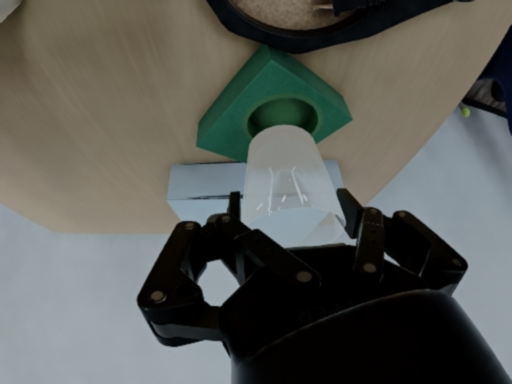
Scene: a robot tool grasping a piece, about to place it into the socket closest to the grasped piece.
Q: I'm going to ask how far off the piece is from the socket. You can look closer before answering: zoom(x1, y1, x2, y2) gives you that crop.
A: zoom(150, 40, 390, 280)
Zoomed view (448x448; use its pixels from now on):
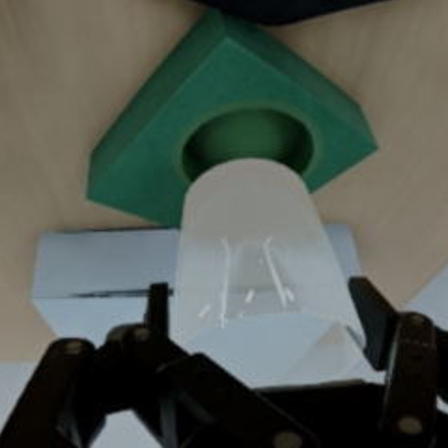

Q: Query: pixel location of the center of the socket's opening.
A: (248, 157)

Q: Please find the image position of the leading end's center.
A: (246, 207)

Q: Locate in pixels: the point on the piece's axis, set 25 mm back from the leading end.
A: (252, 247)

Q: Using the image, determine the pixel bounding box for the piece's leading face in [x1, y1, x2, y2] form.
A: [183, 157, 308, 248]

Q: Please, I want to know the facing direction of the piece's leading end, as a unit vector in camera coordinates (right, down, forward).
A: [-0.03, -0.82, 0.58]

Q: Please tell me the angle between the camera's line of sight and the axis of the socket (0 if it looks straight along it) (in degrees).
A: 48

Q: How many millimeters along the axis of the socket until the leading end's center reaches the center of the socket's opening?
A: 24.5 mm

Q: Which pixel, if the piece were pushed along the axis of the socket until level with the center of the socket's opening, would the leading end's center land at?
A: (240, 169)

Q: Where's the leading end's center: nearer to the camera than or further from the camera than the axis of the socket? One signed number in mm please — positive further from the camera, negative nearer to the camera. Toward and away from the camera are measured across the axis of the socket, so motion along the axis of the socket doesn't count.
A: 7.5

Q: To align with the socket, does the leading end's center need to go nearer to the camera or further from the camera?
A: nearer

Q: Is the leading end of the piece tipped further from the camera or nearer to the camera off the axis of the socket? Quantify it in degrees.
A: 10° further

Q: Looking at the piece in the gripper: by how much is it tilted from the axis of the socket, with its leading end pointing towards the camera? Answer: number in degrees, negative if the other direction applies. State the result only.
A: -10

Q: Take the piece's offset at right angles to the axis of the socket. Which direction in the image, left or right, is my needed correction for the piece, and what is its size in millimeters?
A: Right, 4.9 mm

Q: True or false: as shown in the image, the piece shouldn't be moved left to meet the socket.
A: True

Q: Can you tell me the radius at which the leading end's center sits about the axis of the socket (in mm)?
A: 8.9
